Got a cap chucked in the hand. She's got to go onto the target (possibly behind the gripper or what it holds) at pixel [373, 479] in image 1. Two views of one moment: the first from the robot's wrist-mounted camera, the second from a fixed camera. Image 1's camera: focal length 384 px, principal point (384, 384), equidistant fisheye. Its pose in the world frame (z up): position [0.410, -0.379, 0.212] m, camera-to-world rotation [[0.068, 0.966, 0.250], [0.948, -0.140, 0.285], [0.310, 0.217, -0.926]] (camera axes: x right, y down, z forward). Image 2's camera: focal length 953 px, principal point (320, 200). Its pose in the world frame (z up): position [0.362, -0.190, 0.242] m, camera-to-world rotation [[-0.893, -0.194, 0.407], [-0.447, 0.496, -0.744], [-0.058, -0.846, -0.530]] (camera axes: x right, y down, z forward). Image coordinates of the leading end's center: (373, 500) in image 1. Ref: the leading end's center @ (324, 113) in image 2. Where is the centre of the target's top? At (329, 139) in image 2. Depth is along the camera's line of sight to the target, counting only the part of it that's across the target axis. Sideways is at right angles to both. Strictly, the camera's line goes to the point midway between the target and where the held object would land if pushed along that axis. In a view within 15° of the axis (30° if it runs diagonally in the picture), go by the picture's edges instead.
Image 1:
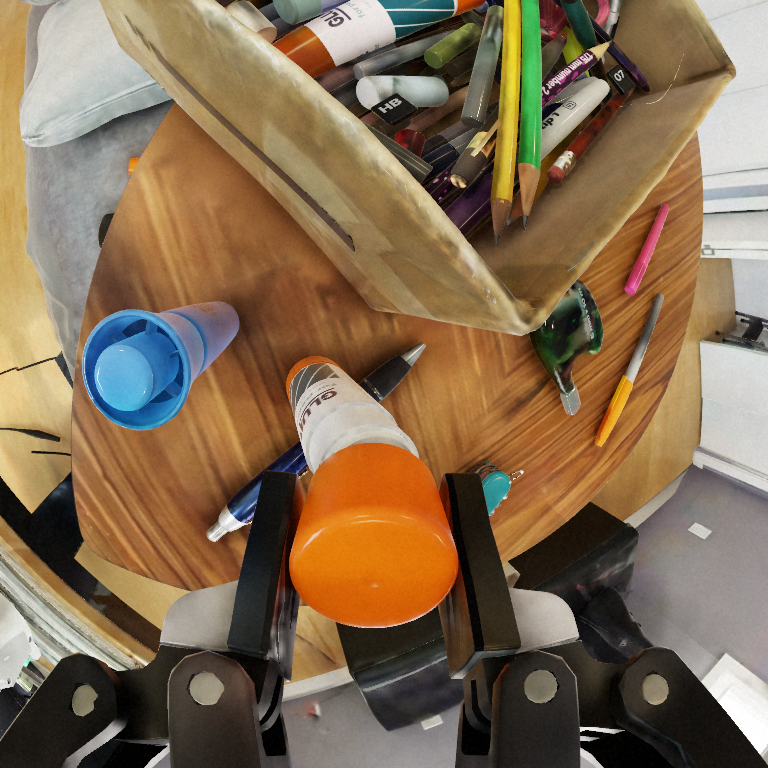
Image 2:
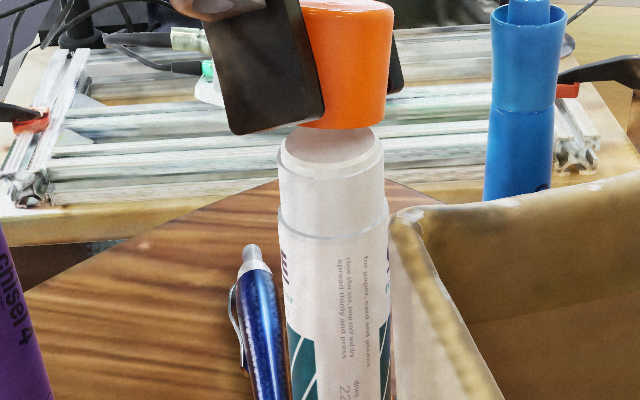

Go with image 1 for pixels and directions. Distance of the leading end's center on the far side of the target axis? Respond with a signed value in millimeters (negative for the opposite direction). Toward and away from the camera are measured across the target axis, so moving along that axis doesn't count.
1.1
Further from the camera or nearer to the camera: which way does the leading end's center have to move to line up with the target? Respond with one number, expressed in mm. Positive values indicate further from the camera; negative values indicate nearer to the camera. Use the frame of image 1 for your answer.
-1.1
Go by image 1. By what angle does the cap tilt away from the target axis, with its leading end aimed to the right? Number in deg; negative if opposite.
13
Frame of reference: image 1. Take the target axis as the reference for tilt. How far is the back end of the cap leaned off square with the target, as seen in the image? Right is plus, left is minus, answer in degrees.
-13°
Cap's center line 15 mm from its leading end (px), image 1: (375, 542)
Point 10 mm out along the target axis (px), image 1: (387, 500)
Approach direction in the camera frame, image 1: [-0.31, -0.22, 0.93]
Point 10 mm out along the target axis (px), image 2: (327, 100)
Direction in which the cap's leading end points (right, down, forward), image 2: [-0.06, 0.94, 0.33]
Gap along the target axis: 5.3 mm
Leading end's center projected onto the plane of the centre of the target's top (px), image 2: (325, 134)
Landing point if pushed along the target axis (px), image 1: (366, 488)
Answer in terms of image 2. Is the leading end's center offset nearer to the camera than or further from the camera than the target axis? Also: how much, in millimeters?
2.6 mm further
